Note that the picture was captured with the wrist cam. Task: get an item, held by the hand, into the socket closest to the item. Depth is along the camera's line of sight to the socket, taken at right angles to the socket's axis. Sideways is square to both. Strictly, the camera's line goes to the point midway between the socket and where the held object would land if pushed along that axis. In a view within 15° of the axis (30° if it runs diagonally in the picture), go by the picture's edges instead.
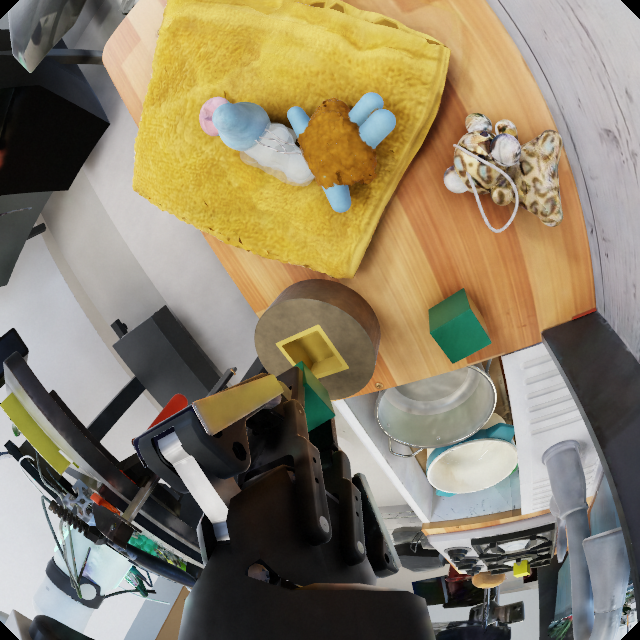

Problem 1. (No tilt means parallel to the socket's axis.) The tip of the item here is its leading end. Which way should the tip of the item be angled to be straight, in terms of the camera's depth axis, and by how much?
Toward the camera, 23°
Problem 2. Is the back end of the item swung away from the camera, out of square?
No
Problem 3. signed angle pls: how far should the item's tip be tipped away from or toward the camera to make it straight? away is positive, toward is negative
-23°
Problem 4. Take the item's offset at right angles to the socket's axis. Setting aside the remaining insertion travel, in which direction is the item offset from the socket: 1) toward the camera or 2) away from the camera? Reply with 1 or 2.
2
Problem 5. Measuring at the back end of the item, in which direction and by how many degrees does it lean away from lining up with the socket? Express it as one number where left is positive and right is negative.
-16°
